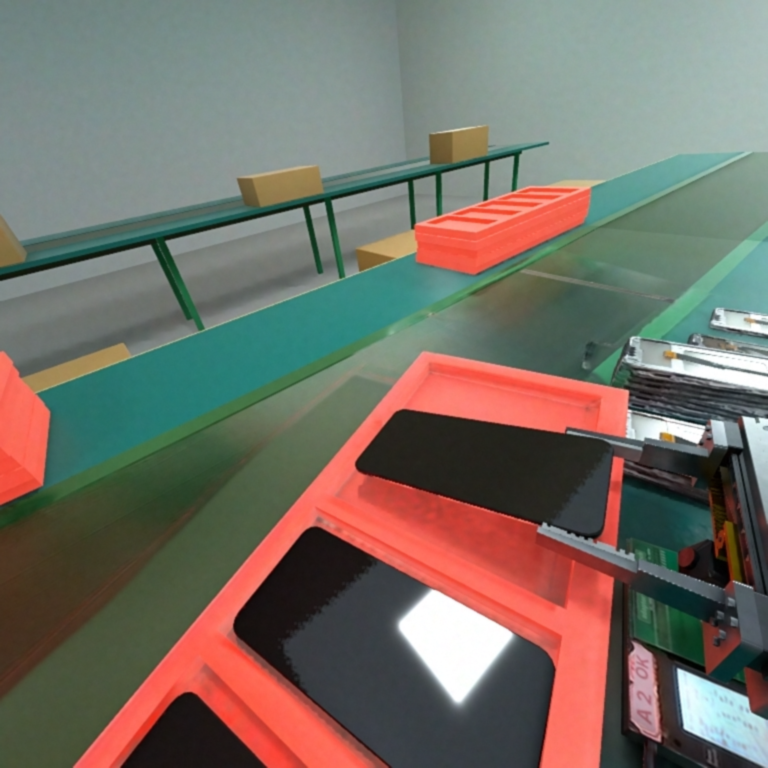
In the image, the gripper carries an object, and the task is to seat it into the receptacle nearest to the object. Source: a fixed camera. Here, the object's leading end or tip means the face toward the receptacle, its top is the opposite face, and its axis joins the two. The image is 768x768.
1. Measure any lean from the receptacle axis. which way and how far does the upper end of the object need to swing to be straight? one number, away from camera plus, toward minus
-3°
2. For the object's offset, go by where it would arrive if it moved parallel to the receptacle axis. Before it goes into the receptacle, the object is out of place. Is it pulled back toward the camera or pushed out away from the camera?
Pushed out
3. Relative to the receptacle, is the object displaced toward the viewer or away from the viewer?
Away from the viewer
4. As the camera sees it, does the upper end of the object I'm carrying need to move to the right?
Yes
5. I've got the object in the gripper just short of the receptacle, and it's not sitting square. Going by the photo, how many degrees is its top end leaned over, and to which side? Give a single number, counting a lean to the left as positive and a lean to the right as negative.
9°
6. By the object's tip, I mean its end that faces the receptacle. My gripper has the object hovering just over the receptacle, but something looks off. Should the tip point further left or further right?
Further left.
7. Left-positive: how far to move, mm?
15.3 mm
